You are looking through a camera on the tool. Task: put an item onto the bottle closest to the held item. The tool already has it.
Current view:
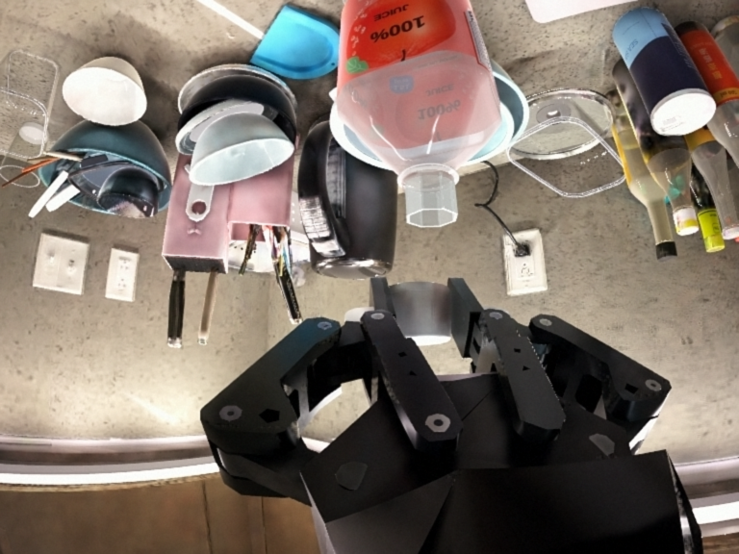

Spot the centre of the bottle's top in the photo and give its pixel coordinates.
(431, 218)
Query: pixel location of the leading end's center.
(415, 291)
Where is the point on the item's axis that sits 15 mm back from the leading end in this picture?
(416, 322)
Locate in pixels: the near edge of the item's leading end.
(413, 281)
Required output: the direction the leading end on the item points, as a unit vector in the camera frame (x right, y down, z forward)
[0.00, -0.95, 0.31]
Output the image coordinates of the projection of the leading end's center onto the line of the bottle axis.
(435, 291)
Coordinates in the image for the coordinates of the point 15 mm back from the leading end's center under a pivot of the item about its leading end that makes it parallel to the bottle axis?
(416, 323)
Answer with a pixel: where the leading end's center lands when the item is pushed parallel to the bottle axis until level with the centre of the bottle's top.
(412, 217)
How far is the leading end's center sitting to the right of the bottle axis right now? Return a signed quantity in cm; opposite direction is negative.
-0.96
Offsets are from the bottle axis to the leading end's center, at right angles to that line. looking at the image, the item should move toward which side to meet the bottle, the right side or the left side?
the right side
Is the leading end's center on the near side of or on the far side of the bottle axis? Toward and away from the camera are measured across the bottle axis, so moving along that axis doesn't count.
Near side
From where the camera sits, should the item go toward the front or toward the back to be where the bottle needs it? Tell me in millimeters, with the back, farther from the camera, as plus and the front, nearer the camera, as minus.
+3.1 mm
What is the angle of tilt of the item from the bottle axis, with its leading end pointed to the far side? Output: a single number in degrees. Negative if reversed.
+5
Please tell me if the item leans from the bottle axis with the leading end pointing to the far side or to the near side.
Far side
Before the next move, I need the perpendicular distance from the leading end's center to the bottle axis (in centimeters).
1.01
